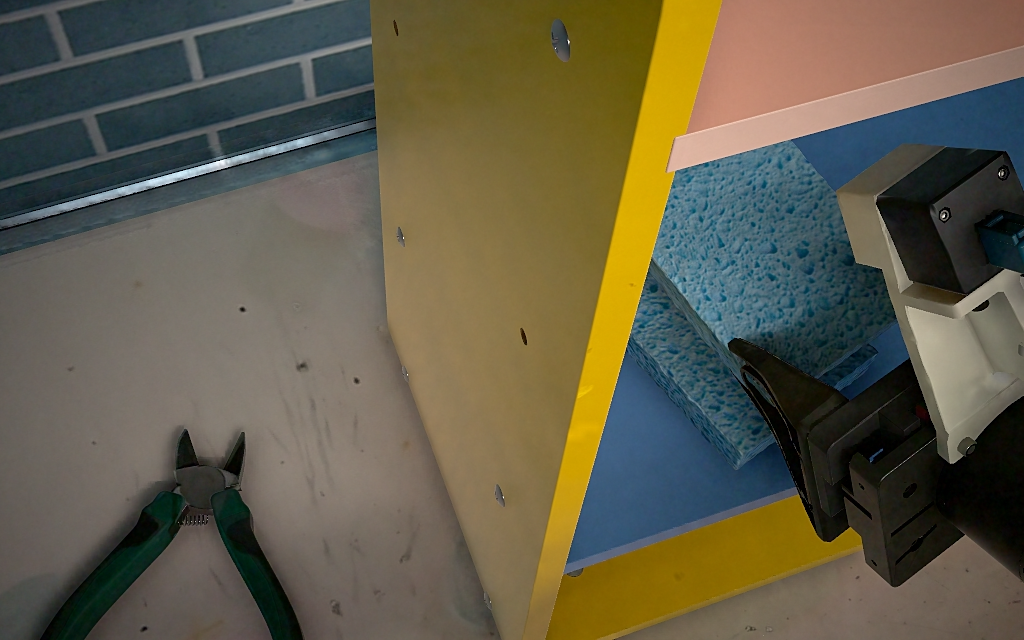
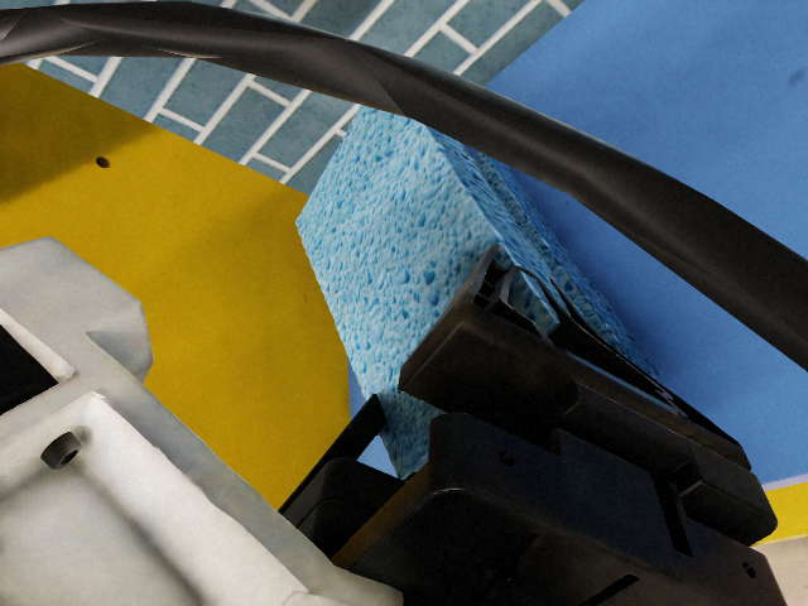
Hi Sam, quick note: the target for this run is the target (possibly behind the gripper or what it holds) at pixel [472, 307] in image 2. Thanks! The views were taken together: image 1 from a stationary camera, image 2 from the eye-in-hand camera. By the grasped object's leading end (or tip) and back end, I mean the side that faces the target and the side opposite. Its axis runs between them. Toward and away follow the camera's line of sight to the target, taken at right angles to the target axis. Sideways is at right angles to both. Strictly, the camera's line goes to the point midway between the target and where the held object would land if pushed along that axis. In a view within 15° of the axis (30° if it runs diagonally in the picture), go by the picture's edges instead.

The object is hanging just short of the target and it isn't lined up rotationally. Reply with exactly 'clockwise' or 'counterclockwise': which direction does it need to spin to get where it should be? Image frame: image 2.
counterclockwise
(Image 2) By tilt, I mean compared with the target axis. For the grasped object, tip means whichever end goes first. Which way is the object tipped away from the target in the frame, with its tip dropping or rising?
rising
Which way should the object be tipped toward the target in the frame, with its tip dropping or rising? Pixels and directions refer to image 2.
dropping
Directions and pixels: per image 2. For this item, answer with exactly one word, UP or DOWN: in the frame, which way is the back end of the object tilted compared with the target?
DOWN
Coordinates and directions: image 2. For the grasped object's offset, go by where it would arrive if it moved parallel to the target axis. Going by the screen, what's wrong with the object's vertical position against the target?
It's high
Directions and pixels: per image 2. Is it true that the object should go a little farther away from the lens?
Yes
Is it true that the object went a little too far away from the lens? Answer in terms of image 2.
No
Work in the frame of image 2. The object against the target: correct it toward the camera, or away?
away
